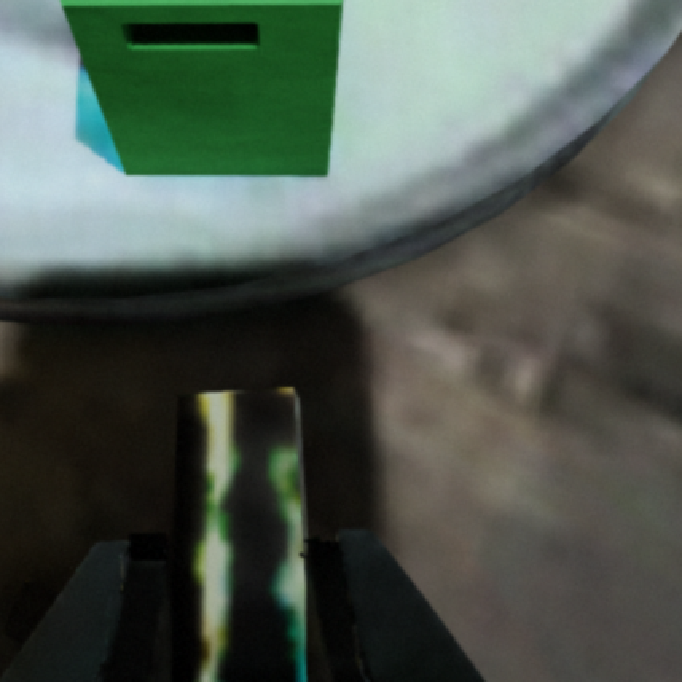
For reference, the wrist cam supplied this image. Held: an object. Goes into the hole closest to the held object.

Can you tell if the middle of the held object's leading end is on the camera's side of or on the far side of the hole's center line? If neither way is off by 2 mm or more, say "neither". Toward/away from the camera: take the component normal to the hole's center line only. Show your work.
Leading end at (239, 396), hole at (191, 36)
Gap along the axis ≈ 30.6 mm
Pushed straight in, it lands at (243, 49)
Its miss has a component of 11.2 px away from the camera
Scale that way ≈ 4.46 px/mm
Offset = 11.2 / 4.46 = 2.5 mm
Answer: far side

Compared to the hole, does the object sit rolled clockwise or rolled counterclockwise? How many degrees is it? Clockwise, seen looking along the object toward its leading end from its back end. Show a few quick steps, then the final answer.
Across its leading end, its midline runs from (181, 399) to (297, 393)
Matched to the hole, that would run from (180, 397) to (297, 396)
So it's rolled about 8° counterclockwise
Answer: 8° counterclockwise

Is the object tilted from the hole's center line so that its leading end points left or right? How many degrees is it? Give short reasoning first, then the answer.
Leading end at (239, 396)
10 mm back along its center line: (240, 523)
If it were straight, that would be at (237, 526)
The difference has a component of 2.8 px right
At about 12.91 px/mm, that's 2.8 / 12.91 = 0.2 mm
Its back end leans asin(0.2 / 10) = 1° that way, so its leading end points left
Answer: 1° left

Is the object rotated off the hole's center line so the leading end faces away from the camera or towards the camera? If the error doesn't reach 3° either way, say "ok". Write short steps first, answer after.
If it were straight, the object would be seen about 82° from end-on
It's seen about 72° from end-on
Its back end leans 82 - 72 = 10° towards the camera, so its leading end points away from the camera
Answer: away
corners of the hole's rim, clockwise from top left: (120, 23), (258, 22), (259, 49), (127, 49)
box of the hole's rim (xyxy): [120, 22, 259, 49]
